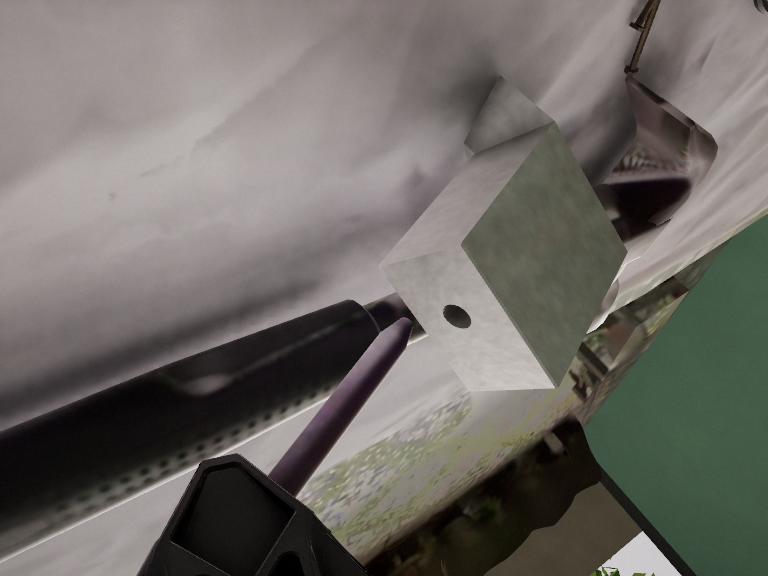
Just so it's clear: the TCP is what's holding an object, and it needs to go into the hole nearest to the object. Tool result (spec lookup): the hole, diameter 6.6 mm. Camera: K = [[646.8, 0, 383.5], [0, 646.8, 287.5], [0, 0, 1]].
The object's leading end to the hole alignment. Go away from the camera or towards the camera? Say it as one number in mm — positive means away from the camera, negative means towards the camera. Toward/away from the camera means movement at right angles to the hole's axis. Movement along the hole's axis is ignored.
0.2
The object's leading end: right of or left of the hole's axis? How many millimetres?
left, 7.4 mm
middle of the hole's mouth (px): x=456, y=316
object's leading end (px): x=407, y=322
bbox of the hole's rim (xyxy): [442, 304, 471, 328]
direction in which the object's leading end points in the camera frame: [0.52, -0.63, 0.58]
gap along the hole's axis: 8.7 mm
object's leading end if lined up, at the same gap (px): x=436, y=345
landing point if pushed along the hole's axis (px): x=428, y=295
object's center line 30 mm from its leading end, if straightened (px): x=320, y=437
